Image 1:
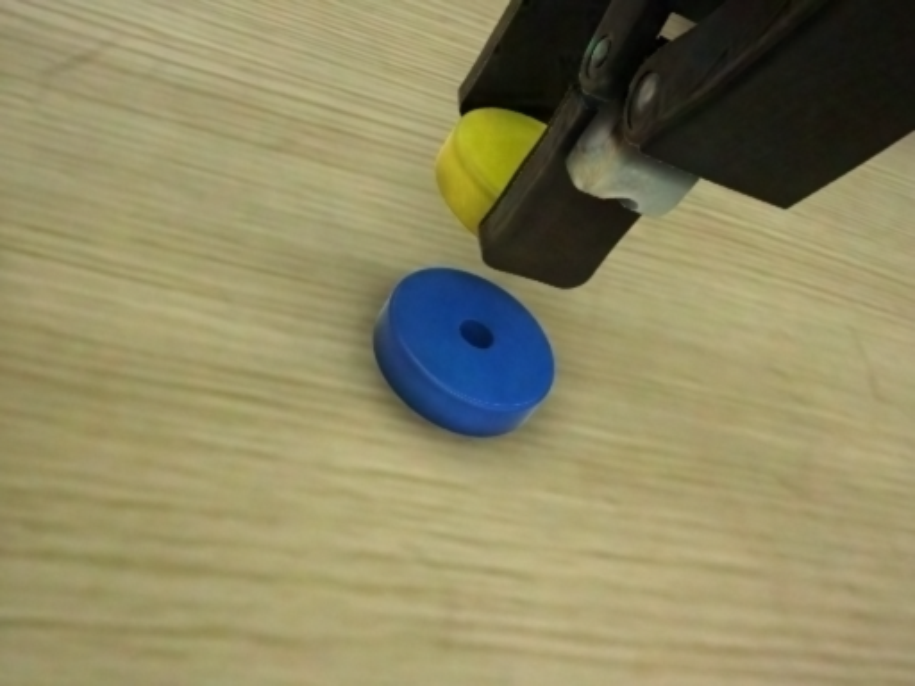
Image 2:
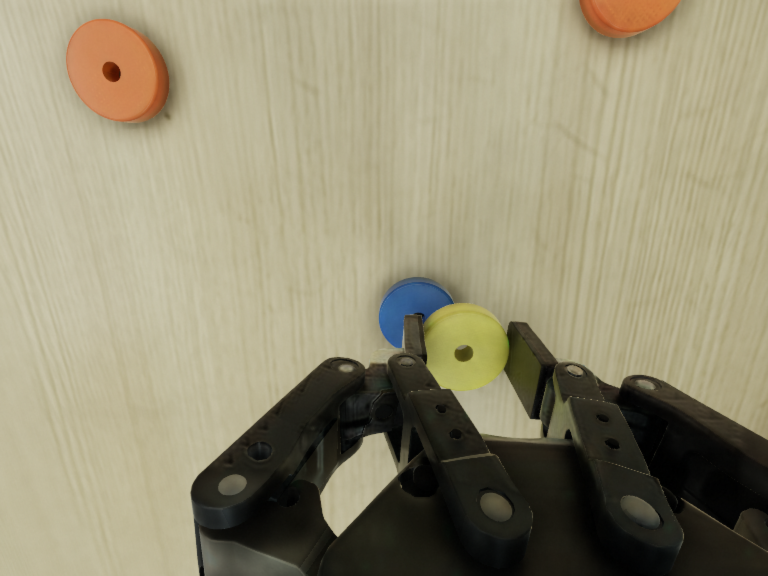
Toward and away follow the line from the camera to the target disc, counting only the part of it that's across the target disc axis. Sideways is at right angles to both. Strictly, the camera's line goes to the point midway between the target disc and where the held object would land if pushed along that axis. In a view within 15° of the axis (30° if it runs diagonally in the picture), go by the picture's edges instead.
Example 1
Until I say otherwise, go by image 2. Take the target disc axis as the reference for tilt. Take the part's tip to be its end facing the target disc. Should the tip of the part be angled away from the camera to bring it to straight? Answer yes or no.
yes

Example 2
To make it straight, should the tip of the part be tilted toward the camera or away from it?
The tip should be tilted 2° away from the camera.

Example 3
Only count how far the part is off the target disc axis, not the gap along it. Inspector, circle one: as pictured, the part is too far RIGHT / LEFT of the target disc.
Right

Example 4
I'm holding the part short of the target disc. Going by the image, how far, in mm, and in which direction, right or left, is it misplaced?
16.1 mm, right

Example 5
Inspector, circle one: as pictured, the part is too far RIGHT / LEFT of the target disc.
Right

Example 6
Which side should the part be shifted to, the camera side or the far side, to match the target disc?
The camera side, 5.7 mm.

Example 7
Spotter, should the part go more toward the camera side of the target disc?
Yes

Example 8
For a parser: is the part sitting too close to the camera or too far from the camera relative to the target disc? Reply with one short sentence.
It is too far from the camera.
